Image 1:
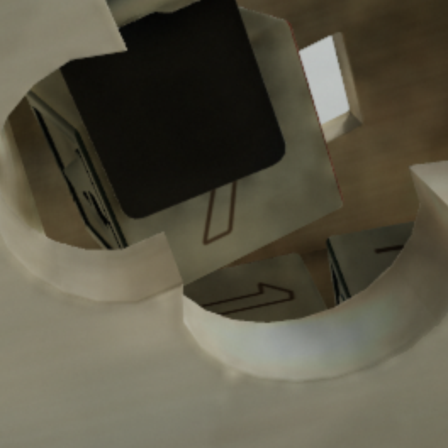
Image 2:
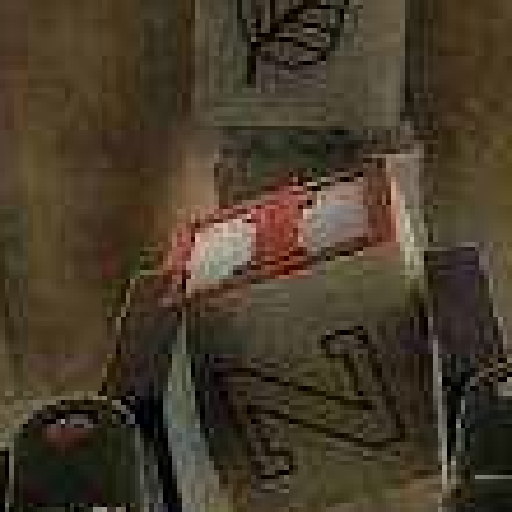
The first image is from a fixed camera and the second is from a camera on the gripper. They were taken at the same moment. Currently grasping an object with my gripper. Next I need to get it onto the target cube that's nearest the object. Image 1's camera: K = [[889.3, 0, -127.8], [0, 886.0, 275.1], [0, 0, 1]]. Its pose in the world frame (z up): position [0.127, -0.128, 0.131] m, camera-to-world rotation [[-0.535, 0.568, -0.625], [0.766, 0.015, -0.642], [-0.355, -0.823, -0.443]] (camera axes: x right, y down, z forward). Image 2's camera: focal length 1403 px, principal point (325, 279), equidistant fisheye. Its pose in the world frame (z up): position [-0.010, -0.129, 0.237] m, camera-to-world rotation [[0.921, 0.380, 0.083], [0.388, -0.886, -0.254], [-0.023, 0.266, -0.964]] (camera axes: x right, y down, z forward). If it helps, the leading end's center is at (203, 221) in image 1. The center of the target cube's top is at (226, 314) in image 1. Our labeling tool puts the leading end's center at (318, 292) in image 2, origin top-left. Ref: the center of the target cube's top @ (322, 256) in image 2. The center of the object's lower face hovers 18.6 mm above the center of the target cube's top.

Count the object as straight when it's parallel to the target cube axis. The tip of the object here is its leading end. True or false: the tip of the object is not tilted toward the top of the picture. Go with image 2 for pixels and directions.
False

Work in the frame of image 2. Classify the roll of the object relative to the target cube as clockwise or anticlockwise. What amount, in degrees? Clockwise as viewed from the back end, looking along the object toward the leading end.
Anticlockwise, 16 deg

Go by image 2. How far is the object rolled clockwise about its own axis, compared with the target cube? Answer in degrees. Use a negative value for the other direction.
-16

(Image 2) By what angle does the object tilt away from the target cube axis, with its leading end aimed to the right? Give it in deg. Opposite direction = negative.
-1

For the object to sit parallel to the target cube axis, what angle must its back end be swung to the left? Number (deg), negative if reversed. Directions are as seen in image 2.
+1
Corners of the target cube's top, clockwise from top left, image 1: (127, 287), (299, 248), (351, 349), (145, 388)
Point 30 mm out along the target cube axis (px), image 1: (191, 158)
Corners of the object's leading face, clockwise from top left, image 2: (174, 223), (387, 154), (456, 359), (254, 420)
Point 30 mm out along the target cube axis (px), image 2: (317, 315)
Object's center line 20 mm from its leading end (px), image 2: (316, 357)
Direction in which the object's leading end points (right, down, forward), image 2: [0.01, -0.38, 0.92]
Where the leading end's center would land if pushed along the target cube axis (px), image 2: (321, 257)
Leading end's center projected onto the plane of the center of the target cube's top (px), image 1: (224, 314)
